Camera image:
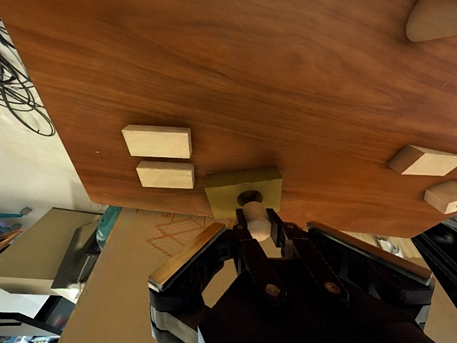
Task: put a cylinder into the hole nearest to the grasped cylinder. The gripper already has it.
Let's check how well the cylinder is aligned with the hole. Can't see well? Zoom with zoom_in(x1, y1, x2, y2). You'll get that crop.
zoom_in(200, 170, 300, 270)
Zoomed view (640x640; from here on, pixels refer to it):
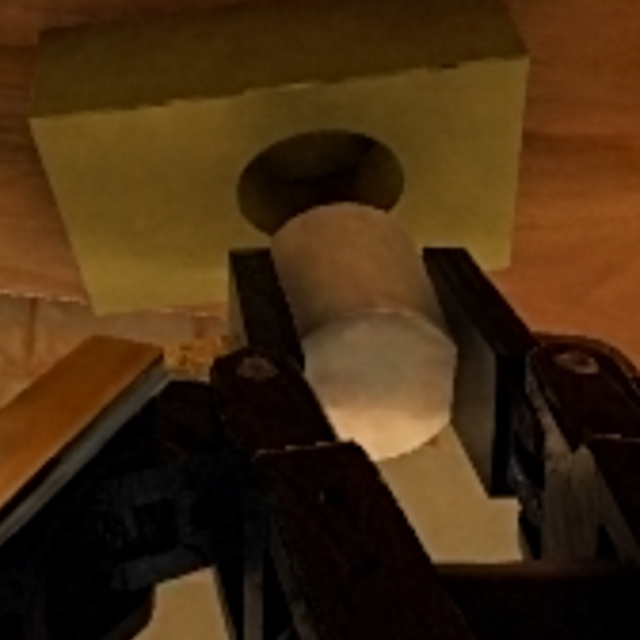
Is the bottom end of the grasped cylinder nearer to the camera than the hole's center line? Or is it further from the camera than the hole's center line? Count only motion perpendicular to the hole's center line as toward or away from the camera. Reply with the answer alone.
further
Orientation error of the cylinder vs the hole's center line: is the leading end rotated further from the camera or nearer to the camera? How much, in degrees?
16° further
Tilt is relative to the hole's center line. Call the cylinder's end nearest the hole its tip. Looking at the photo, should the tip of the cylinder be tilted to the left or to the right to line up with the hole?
To the right.
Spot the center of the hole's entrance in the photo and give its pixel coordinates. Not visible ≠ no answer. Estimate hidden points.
(319, 189)
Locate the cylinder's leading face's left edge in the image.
(259, 286)
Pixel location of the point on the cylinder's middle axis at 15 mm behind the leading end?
(355, 326)
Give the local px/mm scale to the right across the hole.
5.3
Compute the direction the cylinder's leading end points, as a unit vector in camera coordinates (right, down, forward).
[-0.03, -0.36, 0.93]
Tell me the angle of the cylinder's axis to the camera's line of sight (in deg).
37
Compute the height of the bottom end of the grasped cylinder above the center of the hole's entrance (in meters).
0.0166
